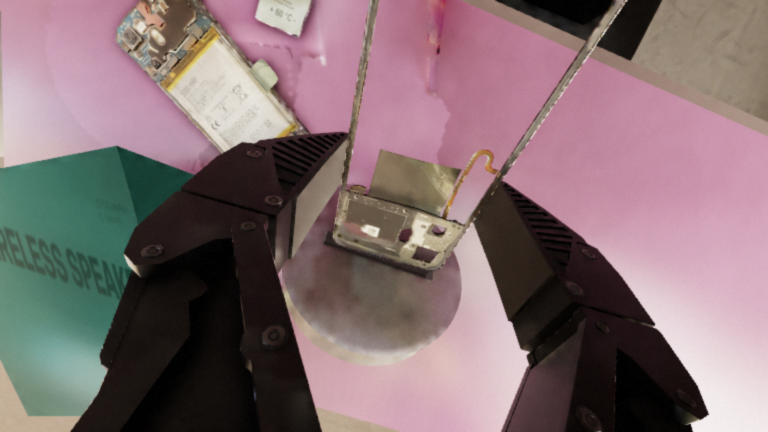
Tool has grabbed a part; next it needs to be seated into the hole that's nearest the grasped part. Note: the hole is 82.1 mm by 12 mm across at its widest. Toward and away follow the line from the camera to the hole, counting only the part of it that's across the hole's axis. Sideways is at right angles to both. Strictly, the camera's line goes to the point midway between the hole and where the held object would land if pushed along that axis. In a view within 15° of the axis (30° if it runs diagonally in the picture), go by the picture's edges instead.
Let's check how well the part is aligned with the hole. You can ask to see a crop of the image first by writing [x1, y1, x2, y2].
[160, 0, 590, 430]
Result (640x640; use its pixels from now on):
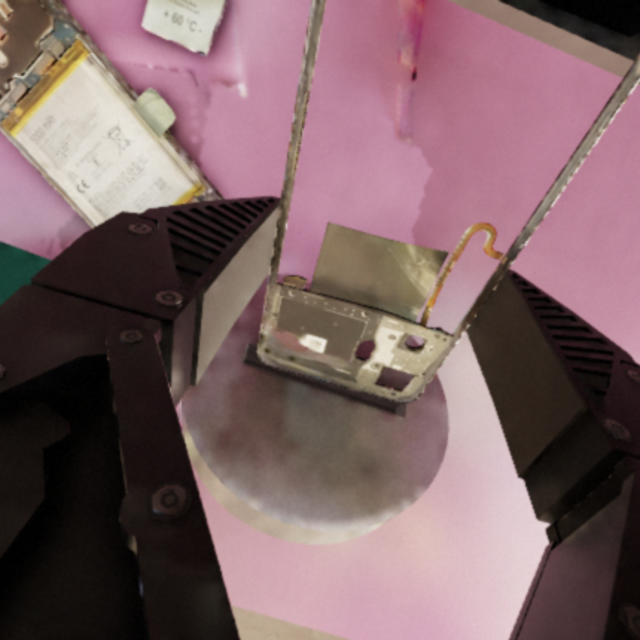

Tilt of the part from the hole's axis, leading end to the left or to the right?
right

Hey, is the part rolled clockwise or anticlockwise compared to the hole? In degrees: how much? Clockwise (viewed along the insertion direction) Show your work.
Across its leading end, its midline runs from [265, 360] to [404, 400]
Matched to the hole, that would run from [265, 360] to [404, 401]
So it's rolled about 1° anticlockwise
=> 1° anticlockwise

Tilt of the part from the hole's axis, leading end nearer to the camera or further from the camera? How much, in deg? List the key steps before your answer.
If it were straight, the part would be seen about 36° from end-on
It's seen about 39° from end-on
Its back end leans 39 - 36 = 3° further from the camera, so its leading end points nearer to the camera
=> 3° nearer

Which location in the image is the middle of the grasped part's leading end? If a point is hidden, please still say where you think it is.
[335, 380]

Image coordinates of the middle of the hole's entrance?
[326, 380]

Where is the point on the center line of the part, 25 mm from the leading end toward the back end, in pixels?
[349, 346]

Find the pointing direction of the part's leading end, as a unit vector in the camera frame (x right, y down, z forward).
[-0.24, 0.70, 0.68]

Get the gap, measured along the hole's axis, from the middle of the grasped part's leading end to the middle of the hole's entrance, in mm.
2.7

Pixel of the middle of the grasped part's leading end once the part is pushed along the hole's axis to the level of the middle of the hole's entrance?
[333, 383]
